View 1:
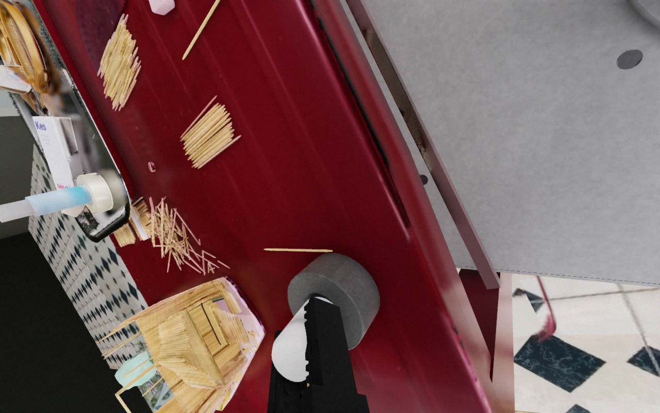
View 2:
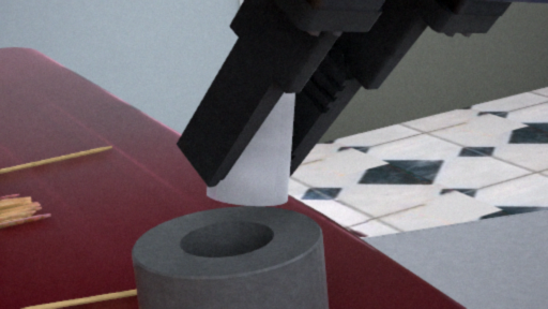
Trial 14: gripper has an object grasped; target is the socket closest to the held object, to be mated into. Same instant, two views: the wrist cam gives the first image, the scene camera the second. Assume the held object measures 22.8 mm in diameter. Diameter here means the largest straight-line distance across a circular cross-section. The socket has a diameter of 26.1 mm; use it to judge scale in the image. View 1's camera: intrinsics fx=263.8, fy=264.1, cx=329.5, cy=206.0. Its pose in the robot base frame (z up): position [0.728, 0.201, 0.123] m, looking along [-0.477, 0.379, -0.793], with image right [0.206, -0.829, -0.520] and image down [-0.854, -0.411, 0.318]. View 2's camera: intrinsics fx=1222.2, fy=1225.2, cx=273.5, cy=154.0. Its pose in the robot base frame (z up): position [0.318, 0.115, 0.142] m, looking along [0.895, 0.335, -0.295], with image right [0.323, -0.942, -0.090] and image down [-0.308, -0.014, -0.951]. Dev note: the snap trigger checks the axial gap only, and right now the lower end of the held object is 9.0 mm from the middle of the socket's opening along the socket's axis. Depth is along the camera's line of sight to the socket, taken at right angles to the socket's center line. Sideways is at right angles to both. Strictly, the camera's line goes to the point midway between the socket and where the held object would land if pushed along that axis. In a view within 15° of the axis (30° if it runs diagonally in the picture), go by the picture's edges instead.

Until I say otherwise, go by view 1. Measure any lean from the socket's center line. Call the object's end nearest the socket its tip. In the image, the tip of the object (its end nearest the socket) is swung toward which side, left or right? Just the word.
left
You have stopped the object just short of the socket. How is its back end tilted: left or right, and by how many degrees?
Right, 4°
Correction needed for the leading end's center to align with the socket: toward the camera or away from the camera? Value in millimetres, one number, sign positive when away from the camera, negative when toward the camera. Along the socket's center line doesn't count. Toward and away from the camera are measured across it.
9.3
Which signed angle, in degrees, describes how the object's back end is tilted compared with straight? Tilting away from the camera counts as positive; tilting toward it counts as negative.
-12°
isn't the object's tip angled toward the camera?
no
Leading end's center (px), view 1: (321, 316)
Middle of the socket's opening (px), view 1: (321, 312)
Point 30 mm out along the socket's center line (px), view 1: (288, 352)
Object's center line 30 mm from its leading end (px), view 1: (293, 358)
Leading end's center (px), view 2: (247, 196)
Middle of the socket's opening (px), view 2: (226, 238)
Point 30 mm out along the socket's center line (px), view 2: (215, 132)
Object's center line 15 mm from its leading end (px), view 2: (251, 142)
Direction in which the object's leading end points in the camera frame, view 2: [-0.09, 0.98, 0.17]
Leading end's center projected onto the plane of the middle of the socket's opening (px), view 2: (250, 227)
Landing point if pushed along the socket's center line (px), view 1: (330, 306)
